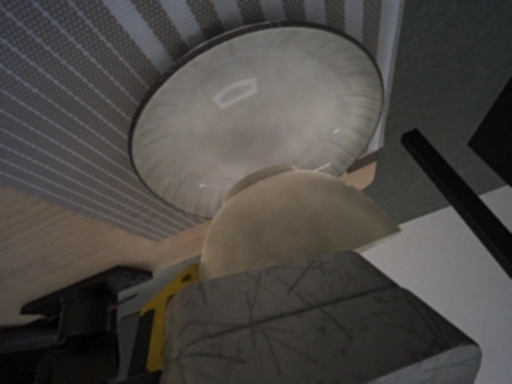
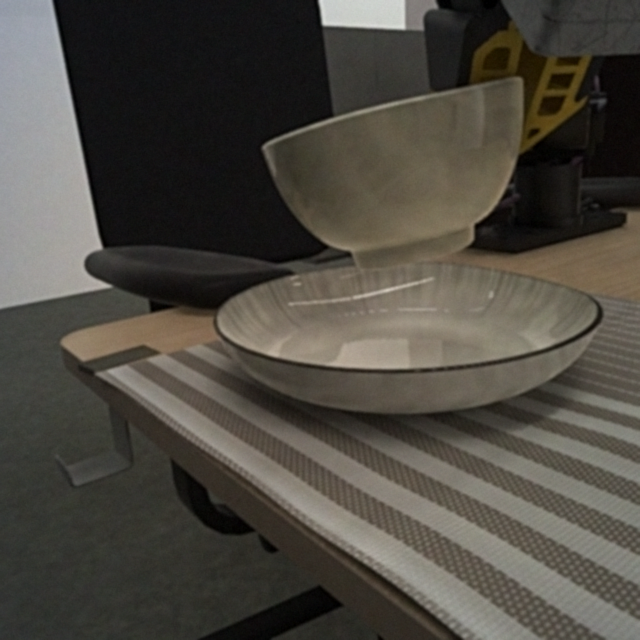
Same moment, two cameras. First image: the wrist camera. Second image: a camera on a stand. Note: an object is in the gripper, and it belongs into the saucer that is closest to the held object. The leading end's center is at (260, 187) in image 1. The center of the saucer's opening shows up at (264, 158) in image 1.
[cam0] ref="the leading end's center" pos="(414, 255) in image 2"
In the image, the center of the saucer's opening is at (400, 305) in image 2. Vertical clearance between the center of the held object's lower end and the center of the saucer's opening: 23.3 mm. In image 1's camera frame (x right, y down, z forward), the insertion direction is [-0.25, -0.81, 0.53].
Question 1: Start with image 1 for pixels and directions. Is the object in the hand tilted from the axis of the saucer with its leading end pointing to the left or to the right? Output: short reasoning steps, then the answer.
Leading end at (260, 187)
50 mm back along its center line: (292, 253)
If it were straight, that would be at (282, 254)
The difference has a component of 9.9 px to the right
At about 1.63 px/mm, that's 9.9 / 1.63 = 6.1 mm
Its back end leans asin(6.1 / 50) = 7° that way, so its leading end points to the left
Answer: left
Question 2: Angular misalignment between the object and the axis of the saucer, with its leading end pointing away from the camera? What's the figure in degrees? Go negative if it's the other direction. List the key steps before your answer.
If it were straight, the object would be seen about 58° from end-on
It's seen about 66° from end-on
Its back end leans 66 - 58 = 8° further from the camera, so its leading end points nearer to the camera
Answer: -8
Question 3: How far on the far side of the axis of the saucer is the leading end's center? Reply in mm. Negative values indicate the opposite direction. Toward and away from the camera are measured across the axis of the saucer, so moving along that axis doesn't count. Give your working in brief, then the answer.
Image 1: leading end at (260, 187), saucer at (264, 158)
Image 2: leading end at (414, 255), saucer at (400, 305)
Let g be the gap along the axis, d the offset away from image 1's camera, and s the offset to the right in image 1
s ≈ -9.5 mm
In image 1 it looks 18.7 mm out along the axis: 0.78 g + 0.63 d + 0.02 s = 18.7
In image 2 it looks 6.9 mm across the axis (right is positive): -0.59 d - 0.8 s = 6.9
Solving: g = 23.3 mm, d = 1.2 mm
Answer: 1.2
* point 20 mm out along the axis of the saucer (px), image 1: (271, 178)
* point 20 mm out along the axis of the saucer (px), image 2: (399, 265)
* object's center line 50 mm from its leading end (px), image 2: (392, 151)
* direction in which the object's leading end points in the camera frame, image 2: [0.23, 0.95, 0.22]
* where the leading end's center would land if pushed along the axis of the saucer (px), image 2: (414, 301)
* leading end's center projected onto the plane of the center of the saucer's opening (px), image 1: (252, 163)
